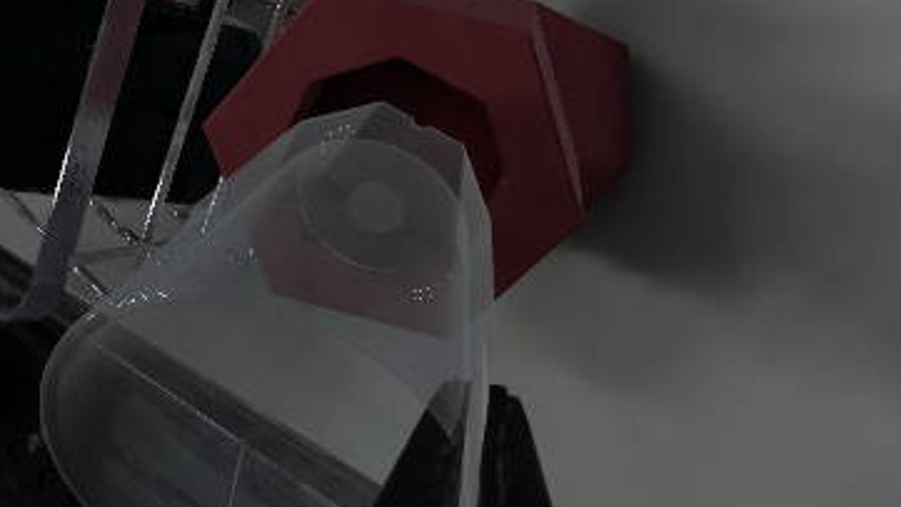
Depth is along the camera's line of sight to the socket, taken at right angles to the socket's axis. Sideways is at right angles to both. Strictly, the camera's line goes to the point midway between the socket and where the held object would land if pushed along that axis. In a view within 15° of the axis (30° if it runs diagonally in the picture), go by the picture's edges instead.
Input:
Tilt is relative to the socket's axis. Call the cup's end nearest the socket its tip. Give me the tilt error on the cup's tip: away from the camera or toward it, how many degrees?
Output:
Toward the camera, 10°
